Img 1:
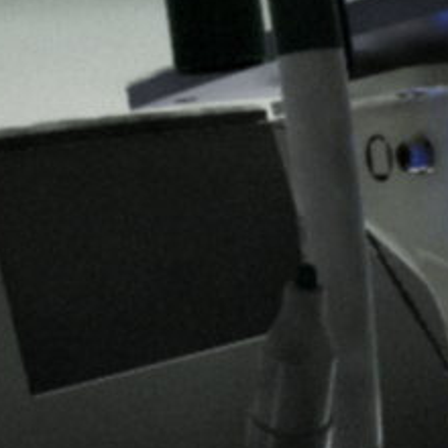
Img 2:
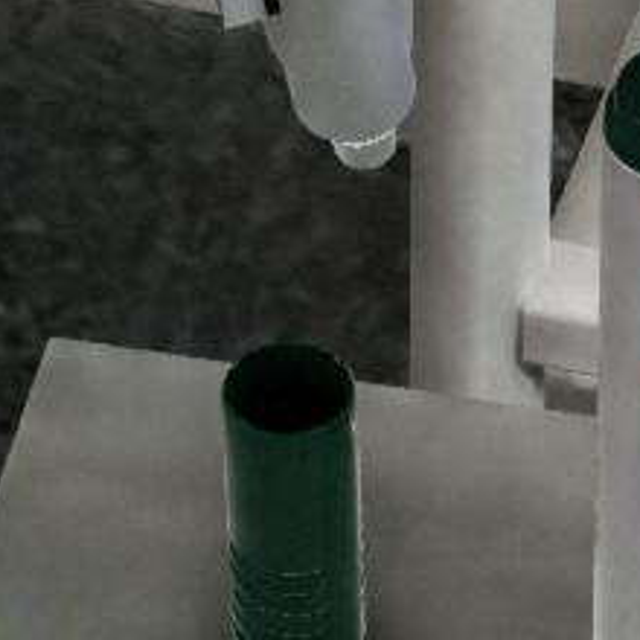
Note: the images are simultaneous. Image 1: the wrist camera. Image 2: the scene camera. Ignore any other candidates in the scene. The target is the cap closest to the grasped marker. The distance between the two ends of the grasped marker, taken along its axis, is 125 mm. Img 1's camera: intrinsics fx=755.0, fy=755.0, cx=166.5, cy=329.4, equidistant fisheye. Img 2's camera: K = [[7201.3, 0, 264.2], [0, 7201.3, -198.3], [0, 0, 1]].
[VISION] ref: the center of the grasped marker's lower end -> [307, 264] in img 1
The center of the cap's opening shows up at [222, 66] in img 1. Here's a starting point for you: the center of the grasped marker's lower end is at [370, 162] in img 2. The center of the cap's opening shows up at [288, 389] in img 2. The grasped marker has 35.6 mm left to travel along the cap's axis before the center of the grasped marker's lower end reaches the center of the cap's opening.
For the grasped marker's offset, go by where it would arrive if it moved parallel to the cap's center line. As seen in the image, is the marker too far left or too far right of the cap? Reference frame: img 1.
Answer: Too far right
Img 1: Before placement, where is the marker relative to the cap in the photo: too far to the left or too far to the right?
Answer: It's too far to the right.
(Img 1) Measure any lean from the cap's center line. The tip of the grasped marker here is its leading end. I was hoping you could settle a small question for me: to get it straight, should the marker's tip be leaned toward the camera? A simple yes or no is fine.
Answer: No
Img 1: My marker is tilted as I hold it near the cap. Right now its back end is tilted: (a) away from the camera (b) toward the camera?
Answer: a
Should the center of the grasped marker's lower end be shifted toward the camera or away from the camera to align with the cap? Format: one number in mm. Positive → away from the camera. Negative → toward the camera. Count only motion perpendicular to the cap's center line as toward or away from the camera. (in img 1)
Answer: -2
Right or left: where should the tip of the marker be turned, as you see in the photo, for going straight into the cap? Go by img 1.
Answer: left
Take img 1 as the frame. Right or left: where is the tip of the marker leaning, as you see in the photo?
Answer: right
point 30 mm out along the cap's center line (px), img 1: [247, 240]
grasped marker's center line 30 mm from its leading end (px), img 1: [292, 414]
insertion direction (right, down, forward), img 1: [-0.15, -0.97, -0.21]
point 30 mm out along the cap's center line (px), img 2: [286, 208]
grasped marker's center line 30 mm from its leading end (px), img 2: [340, 22]
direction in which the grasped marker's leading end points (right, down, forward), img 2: [0.12, 0.56, 0.82]
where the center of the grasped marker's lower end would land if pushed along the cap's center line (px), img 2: [370, 378]
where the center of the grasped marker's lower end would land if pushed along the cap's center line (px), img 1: [279, 59]
